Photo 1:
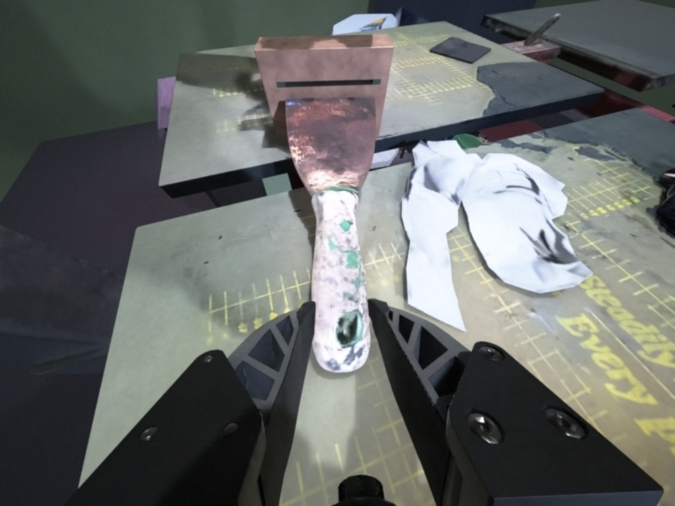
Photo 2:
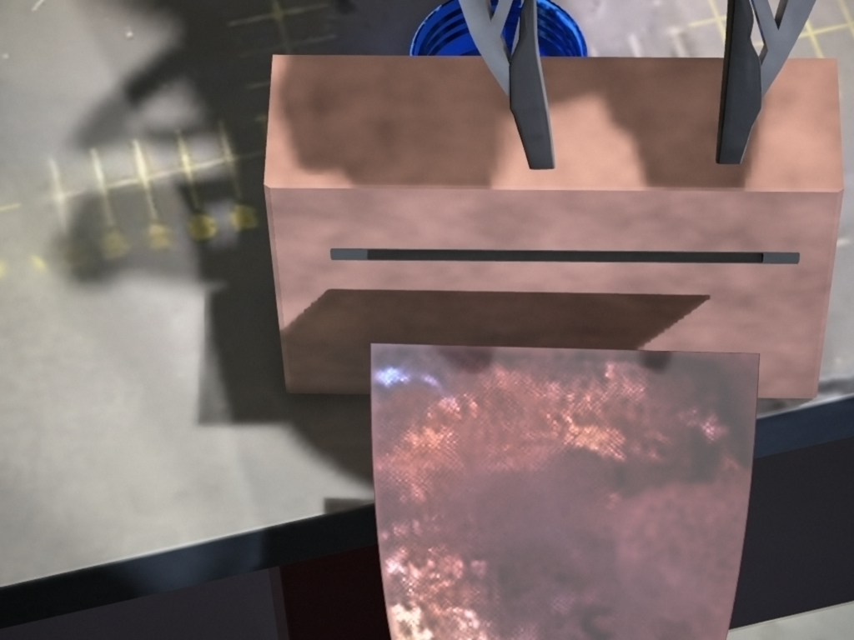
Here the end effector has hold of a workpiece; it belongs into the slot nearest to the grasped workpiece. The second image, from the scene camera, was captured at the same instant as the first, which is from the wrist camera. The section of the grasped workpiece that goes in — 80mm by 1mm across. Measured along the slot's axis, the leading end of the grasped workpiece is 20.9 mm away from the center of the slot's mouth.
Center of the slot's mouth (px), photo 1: (329, 83)
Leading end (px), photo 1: (330, 97)
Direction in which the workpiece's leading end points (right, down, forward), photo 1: [-0.05, -0.94, 0.33]
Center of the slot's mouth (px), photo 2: (564, 256)
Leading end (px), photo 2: (564, 348)
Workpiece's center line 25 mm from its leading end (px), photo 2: (562, 461)
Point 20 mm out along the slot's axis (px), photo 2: (563, 335)
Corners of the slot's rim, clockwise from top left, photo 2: (365, 249), (763, 252), (762, 262), (366, 259)
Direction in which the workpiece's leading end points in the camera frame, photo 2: [0.04, -0.92, 0.40]
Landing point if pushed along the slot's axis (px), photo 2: (565, 265)
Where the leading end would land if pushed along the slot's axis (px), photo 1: (329, 87)
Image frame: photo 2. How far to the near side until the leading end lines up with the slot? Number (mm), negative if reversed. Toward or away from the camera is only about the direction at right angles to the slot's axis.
3.2
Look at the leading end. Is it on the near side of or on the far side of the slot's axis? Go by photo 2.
Far side
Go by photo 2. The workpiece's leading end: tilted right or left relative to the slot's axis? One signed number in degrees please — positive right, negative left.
1
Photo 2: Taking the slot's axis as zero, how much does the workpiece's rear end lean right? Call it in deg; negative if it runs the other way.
-1
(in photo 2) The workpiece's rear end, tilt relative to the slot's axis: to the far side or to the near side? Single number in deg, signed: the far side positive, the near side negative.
11
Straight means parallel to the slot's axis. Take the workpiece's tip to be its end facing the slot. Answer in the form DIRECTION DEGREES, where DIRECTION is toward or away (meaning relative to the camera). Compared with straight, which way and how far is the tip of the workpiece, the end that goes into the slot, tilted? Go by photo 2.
toward 11
